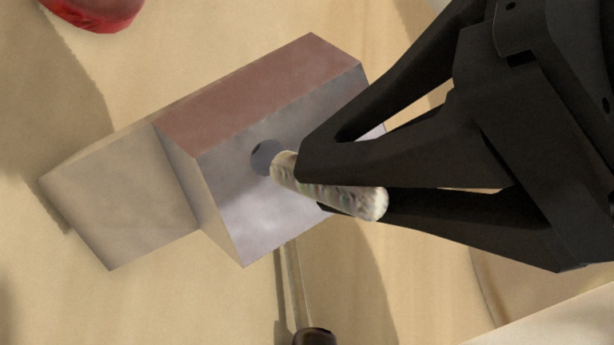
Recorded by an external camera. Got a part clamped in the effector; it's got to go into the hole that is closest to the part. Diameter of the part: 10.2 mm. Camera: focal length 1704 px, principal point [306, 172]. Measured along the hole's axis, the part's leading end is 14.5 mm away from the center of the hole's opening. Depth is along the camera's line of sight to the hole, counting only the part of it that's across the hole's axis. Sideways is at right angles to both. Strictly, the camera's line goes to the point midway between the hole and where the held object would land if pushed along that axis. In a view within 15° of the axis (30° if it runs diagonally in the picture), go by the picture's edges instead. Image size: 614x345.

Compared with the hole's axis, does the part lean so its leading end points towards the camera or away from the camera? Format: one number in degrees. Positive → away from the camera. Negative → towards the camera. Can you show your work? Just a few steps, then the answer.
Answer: If it were straight, the part would be seen about 33° from end-on
It's seen about 36° from end-on
Its rear end leans 36 - 33 = 3° away from the camera, so its leading end points towards the camera
Answer: -3
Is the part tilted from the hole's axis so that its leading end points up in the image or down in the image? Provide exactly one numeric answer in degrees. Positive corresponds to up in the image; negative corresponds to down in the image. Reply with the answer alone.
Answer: -9
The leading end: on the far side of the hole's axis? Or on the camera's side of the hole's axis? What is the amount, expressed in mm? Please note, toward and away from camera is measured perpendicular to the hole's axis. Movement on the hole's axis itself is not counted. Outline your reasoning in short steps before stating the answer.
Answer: Leading end at [281, 167], hole at [267, 157]
Gap along the axis ≈ 14.5 mm
Pushed straight in, it lands at [260, 150]
Its miss has a component of 10.1 px towards the camera
Scale that way ≈ 2.92 px/mm
Offset = 10.1 / 2.92 = 3.5 mm
Answer: camera's side, 3.5 mm
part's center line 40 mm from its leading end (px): [365, 199]
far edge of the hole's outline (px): [280, 168]
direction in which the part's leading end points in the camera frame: [-0.56, -0.22, 0.80]
